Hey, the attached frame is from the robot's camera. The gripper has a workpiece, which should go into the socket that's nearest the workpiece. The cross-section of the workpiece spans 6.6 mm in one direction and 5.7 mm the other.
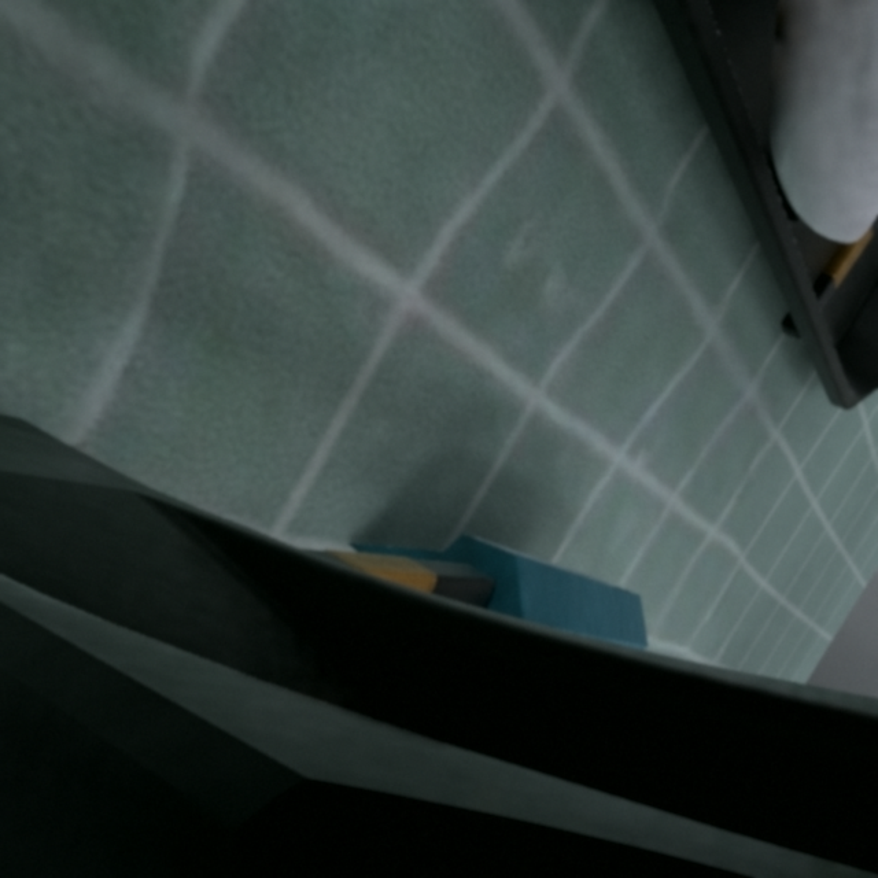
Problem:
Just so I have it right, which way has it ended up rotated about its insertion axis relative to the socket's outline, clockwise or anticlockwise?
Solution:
Clockwise
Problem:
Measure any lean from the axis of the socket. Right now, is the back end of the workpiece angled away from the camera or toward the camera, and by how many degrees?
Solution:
Toward the camera, 2.4 degrees
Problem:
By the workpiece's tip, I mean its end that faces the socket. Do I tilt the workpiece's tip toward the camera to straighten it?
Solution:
Yes.
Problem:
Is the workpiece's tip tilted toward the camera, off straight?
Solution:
No.
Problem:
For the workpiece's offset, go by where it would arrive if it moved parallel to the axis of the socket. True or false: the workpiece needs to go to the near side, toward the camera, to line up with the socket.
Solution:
False
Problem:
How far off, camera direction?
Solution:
2.5 mm too close to the camera.
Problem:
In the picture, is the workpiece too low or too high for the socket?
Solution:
It's too high in the picture.
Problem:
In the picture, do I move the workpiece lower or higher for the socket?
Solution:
Move it lower in the picture.
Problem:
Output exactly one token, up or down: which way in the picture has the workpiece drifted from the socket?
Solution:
up
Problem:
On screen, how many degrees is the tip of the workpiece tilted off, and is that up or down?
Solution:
4.5°, up
